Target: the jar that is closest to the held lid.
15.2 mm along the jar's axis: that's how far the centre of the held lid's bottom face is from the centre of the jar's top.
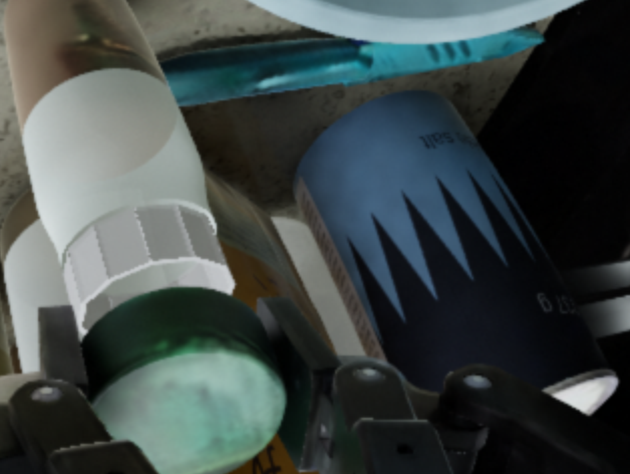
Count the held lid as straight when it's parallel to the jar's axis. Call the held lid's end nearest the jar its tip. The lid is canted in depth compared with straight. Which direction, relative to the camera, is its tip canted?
Away from the camera
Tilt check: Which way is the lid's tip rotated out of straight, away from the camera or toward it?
The tip is rotated 20° away from the camera.
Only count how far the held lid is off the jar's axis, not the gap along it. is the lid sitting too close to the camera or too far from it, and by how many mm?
too close to the camera, 1.9 mm
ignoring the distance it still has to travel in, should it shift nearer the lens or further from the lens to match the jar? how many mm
further from the lens, 1.9 mm
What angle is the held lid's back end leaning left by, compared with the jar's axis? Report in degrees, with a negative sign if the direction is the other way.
+3
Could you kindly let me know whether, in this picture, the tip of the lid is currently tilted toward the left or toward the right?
The tip is tilted toward the right.
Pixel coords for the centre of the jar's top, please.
(156, 306)
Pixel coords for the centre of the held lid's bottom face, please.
(171, 363)
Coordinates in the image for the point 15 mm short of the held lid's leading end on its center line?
(183, 416)
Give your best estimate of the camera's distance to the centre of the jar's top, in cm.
17.5 cm
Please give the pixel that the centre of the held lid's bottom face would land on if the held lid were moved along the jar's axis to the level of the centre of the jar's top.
(152, 302)
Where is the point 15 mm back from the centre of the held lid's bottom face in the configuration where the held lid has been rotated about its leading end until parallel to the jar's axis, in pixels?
(190, 428)
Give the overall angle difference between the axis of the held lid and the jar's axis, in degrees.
20°
